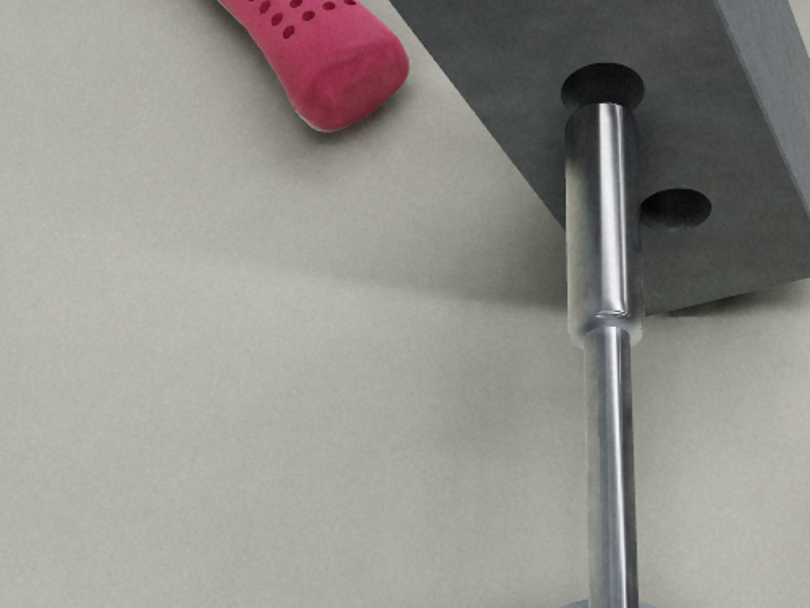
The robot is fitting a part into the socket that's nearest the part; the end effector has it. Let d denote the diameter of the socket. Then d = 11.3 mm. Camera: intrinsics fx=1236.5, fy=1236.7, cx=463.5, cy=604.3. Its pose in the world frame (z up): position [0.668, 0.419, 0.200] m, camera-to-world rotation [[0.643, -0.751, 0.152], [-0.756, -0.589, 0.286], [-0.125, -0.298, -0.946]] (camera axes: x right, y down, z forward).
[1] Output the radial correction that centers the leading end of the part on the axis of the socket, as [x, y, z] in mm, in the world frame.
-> [0.2, -0.3, 6.4]
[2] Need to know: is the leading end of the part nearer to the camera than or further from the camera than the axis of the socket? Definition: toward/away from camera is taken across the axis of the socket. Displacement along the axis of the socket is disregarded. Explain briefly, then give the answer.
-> Leading end at (601, 125), socket at (602, 92)
Gap along the axis ≈ 0.2 mm
Pushed straight in, it lands at (601, 123)
Its miss has a component of 31.3 px further from the camera
Scale that way ≈ 4.93 px/mm
Offset = 31.3 / 4.93 = 6.3 mm
Answer: Further
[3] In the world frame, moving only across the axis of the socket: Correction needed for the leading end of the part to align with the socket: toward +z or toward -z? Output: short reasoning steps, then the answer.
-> Move to the right ≈ 0.3 mm, along [0.63, -0.78, -0.01]
Move further from the camera ≈ -6.4 mm, along [-0.01, 0.01, -1.00]
z: 0.3 × -0.01 + -6.4 × -1.0 = 6.4 mm
Answer: +z
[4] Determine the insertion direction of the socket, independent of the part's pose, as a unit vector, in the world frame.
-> [0.78, 0.63, 0.00]
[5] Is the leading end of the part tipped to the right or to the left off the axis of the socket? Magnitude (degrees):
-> 1° left
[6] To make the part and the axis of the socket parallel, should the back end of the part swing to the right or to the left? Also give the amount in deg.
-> 1° left
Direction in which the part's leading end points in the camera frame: [0.01, -0.95, 0.30]
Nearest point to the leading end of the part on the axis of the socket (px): (602, 93)
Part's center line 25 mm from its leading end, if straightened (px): (602, 281)
